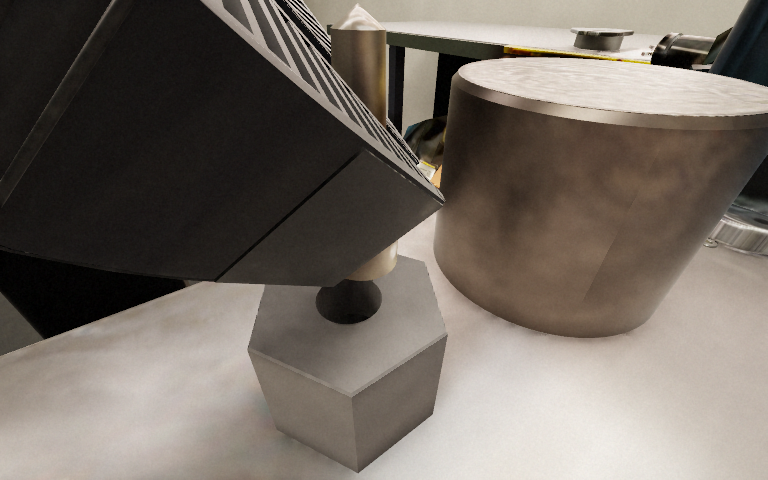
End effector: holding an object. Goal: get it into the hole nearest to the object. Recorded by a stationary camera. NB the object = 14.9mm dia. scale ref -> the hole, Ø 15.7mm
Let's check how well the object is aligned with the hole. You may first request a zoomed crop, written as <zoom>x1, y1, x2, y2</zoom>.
<zoom>110, 0, 560, 450</zoom>
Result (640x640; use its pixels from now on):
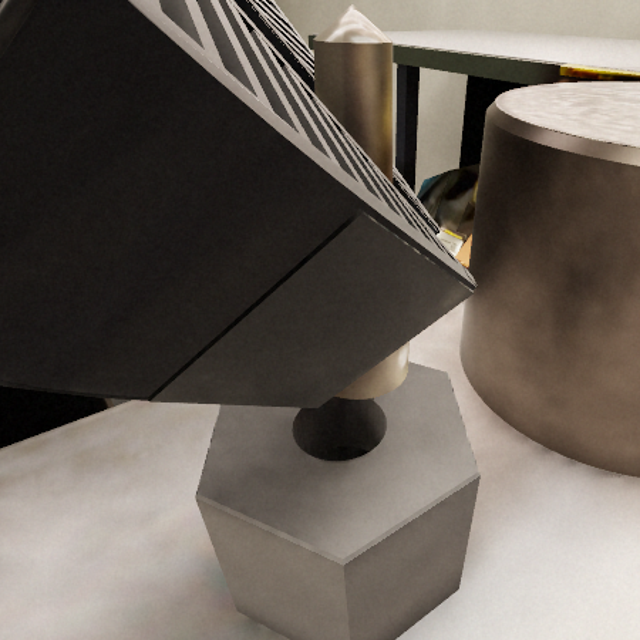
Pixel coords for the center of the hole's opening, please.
[339, 424]
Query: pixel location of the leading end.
[358, 366]
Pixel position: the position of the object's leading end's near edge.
[361, 399]
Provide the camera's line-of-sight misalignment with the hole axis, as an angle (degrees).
45
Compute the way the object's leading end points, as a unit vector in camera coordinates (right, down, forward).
[-0.02, 0.82, 0.57]
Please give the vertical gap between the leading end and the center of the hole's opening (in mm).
12.7
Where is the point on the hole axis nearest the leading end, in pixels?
[335, 364]
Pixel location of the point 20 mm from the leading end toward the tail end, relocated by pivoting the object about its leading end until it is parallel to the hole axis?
[354, 242]
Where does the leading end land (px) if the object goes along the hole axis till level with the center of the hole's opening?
[360, 425]
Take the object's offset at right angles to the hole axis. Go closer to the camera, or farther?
Farther.
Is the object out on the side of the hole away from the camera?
No
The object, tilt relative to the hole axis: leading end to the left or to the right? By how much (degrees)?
1° left
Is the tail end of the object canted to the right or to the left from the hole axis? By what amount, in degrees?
1° right
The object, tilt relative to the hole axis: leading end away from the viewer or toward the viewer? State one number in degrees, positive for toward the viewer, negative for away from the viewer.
1
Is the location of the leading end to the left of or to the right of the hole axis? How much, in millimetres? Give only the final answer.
3.5 mm right
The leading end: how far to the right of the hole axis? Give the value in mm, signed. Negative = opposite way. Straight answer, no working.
3.5
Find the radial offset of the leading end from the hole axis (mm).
3.5
